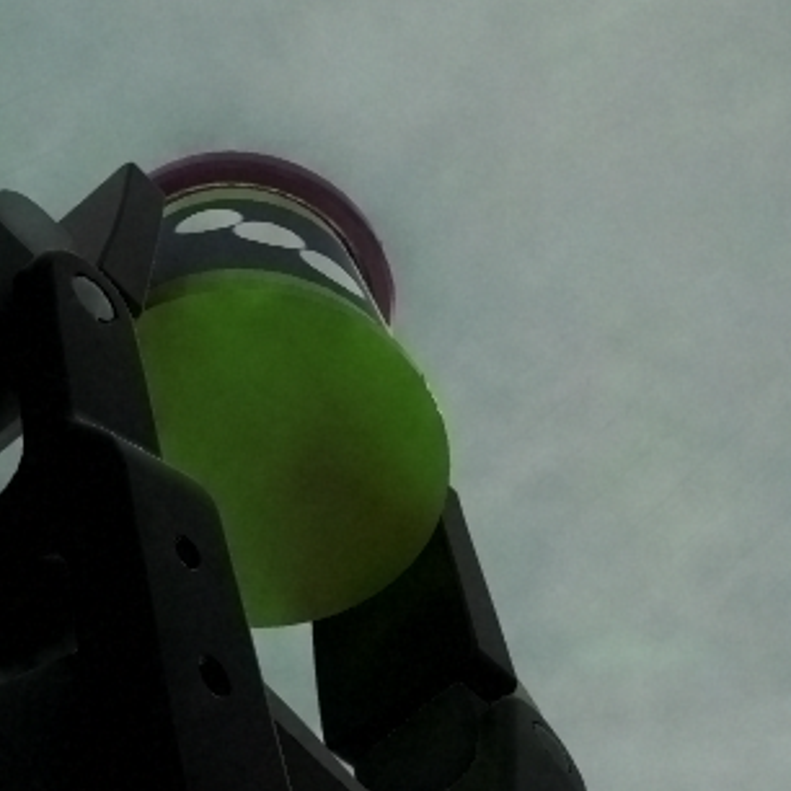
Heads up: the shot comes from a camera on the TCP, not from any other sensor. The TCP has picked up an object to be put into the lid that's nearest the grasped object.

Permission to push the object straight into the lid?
No. Swing the object's rear end 3° left, pivoting on its leading end. Move the object 5 mm farther from the camera. Then push it straight in.
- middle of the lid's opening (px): (239, 304)
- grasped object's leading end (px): (239, 292)
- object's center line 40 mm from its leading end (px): (235, 433)
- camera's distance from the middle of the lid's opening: 18.4 cm
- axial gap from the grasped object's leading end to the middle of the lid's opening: 5 mm
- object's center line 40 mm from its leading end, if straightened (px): (216, 434)
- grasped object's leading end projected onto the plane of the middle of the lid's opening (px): (241, 278)
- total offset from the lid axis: 5 mm
